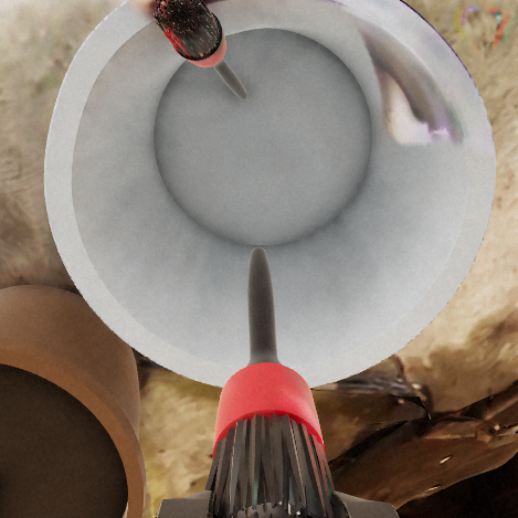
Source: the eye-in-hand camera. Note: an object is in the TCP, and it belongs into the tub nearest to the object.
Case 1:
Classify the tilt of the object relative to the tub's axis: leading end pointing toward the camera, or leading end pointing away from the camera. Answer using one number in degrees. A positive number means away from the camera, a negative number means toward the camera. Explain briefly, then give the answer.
If it were straight, the object would be seen about 19° from end-on
It's seen about 20° from end-on
Its back end leans 20 - 19 = 1° away from the camera, so its leading end points toward the camera
Answer: -1
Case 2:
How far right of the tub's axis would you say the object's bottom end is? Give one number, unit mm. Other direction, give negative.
-9.2
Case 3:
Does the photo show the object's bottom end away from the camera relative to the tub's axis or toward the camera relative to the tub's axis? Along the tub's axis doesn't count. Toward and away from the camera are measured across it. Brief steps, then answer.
Leading end at (258, 250), tub at (270, 190)
Gap along the axis ≈ 31.9 mm
Pushed straight in, it lands at (257, 231)
Its miss has a component of 38.6 px away from the camera
Scale that way ≈ 1.86 px/mm
Offset = 38.6 / 1.86 = 20.8 mm
Answer: Away
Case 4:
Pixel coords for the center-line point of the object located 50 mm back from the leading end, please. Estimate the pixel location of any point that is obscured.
(260, 291)
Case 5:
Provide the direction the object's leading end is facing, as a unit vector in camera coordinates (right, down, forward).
[-0.02, -0.36, 0.93]
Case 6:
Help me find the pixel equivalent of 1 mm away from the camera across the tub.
1.9
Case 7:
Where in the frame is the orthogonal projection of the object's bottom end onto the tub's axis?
(273, 207)
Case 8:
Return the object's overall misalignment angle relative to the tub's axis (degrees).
2°
